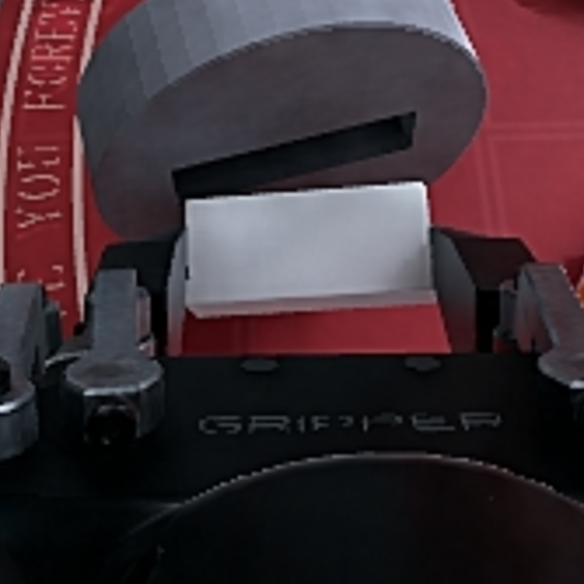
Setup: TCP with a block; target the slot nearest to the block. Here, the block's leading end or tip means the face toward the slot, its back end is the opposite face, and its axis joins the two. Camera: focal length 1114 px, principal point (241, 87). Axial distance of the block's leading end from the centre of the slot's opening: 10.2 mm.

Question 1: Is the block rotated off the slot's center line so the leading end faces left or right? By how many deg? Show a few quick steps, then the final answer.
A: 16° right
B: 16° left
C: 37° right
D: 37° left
Leading end at (306, 199)
20 mm back along its center line: (309, 292)
If it were straight, that would be at (334, 283)
The difference has a component of 27.1 px left
At about 4.97 px/mm, that's 27.1 / 4.97 = 5.5 mm
Its back end leans asin(5.5 / 20) = 16° that way, so its leading end points right
Answer: A
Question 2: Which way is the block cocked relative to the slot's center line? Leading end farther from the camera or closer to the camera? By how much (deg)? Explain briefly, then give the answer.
If it were straight, the block would be seen about 62° from end-on
It's seen about 71° from end-on
Its back end leans 71 - 62 = 9° farther from the camera, so its leading end points closer to the camera
Answer: closer, 9°
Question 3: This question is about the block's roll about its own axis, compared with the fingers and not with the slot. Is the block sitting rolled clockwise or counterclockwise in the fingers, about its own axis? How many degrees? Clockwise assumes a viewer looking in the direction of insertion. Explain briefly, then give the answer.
Across its leading end, its midline runs from (190, 207) to (426, 190)
Square in the fingers, that would run from (187, 200) to (425, 197)
So it's rolled about 10° counterclockwise
Answer: counterclockwise, 10°
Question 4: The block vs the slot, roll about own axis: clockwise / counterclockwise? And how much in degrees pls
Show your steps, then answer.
Across its leading end, its midline runs from (190, 207) to (426, 190)
Matched to the slot, that would run from (187, 200) to (425, 197)
So it's rolled about 10° counterclockwise
Answer: counterclockwise, 10°
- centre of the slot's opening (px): (295, 158)
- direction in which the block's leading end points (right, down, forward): [-0.01, -0.91, 0.42]
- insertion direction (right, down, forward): [-0.25, -0.78, 0.57]
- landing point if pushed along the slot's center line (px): (292, 159)
